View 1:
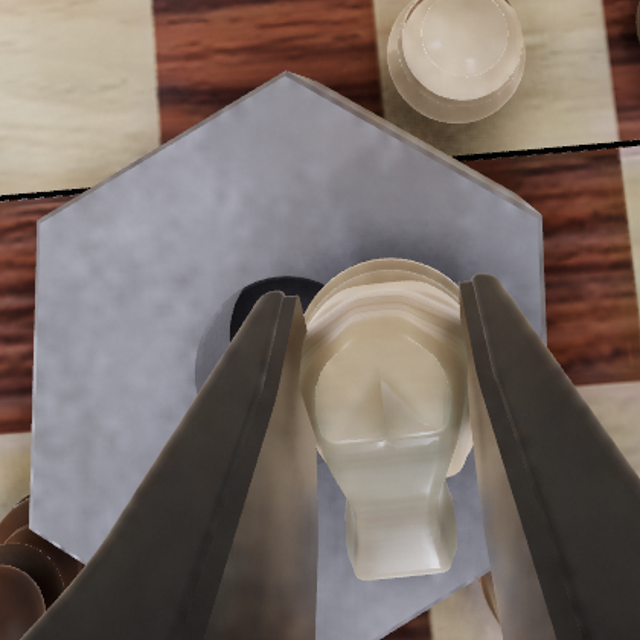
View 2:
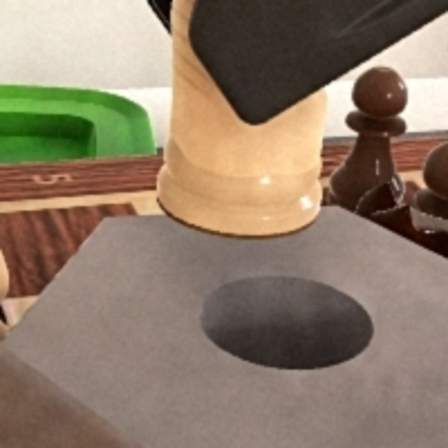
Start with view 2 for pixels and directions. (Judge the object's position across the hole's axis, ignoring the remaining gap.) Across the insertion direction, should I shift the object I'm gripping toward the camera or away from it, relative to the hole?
I should shift it toward the camera.
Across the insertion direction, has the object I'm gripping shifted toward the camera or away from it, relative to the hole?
It has shifted away from the camera.
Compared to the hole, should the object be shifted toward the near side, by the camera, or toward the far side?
Toward the near side, 9.2 mm.
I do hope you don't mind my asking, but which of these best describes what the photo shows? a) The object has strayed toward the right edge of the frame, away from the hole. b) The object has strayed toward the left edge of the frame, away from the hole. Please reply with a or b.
b
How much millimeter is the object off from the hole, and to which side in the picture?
6.5 mm to the left
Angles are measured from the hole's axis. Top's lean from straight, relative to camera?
2° away from the camera.
